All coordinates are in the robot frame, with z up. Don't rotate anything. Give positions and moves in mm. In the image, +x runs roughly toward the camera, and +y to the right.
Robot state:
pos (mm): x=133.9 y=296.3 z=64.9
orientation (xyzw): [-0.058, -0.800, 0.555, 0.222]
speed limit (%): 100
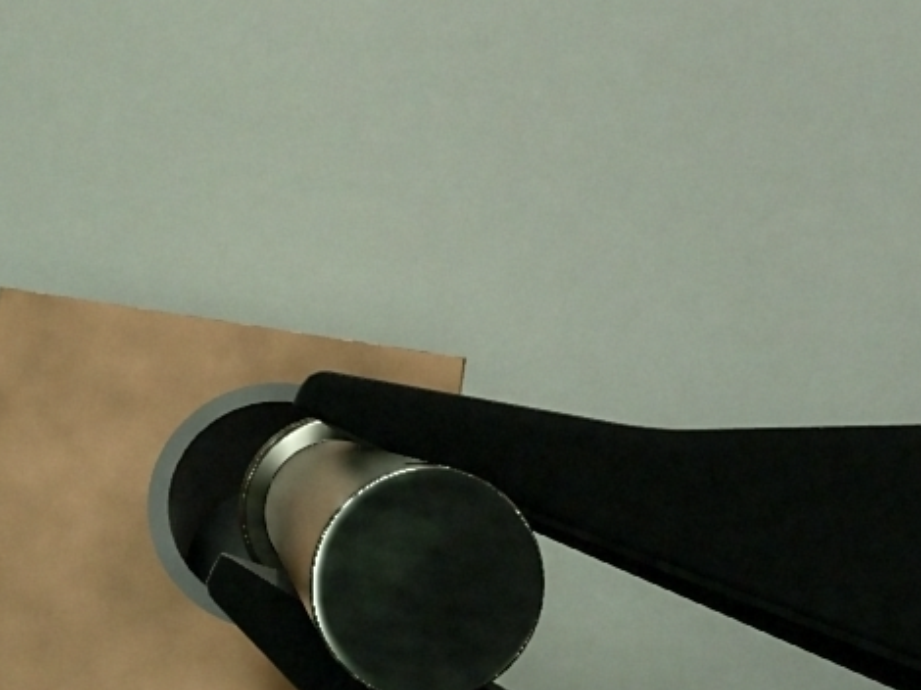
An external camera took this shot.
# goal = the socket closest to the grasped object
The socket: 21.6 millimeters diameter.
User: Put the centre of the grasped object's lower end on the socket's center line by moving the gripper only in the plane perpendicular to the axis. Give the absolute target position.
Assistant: x=132.9 y=290.7 z=64.9
